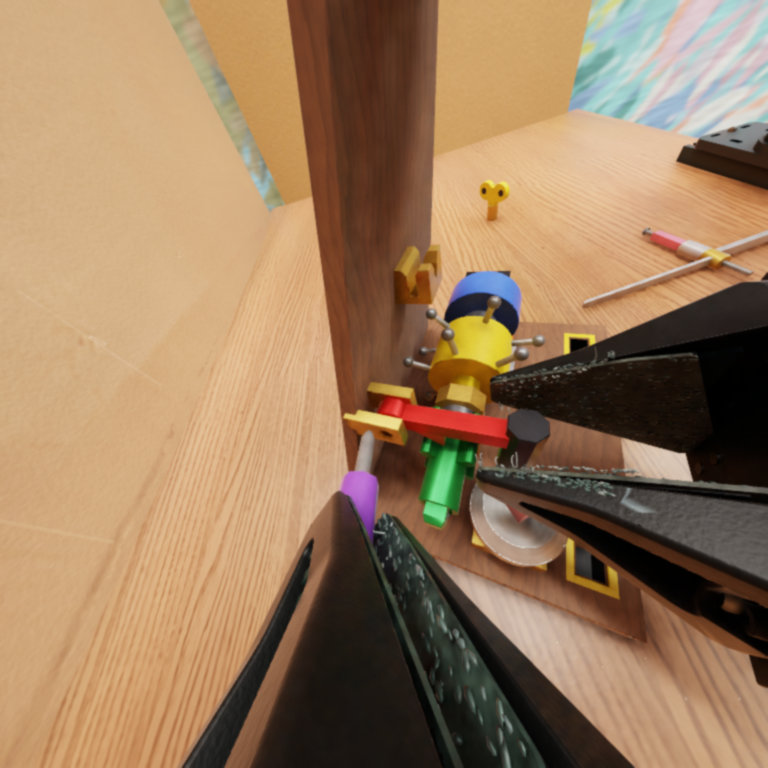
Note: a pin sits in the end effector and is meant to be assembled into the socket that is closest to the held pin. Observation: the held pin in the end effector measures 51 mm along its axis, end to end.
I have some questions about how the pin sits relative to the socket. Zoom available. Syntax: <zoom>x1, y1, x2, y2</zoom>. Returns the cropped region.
<zoom>320, 390, 430, 500</zoom>
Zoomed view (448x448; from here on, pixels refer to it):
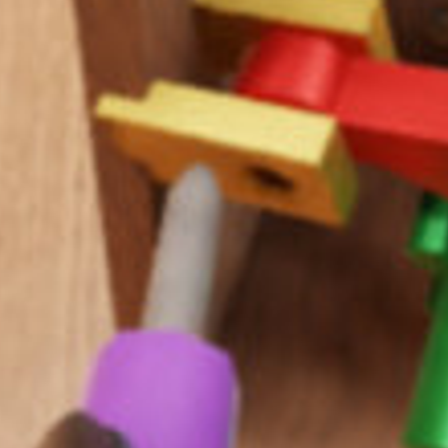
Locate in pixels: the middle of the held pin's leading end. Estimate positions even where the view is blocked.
(200, 172)
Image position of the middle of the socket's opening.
(267, 182)
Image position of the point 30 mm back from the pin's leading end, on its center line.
(156, 424)
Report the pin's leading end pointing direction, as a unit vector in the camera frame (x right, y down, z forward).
[0.08, -0.58, 0.81]
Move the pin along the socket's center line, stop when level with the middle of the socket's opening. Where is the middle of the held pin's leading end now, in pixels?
(209, 150)
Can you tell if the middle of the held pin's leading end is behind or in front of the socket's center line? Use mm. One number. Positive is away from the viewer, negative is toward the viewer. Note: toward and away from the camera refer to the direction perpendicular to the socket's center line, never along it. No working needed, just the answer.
-2.7
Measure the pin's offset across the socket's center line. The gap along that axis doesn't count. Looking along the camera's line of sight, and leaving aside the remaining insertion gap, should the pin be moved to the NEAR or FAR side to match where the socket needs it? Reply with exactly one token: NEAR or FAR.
FAR
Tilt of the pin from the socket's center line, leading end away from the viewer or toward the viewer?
away
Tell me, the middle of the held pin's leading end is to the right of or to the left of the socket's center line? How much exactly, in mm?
left, 7.3 mm
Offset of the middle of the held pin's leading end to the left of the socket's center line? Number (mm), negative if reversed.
7.3
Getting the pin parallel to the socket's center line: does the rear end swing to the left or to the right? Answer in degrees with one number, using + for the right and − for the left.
-10
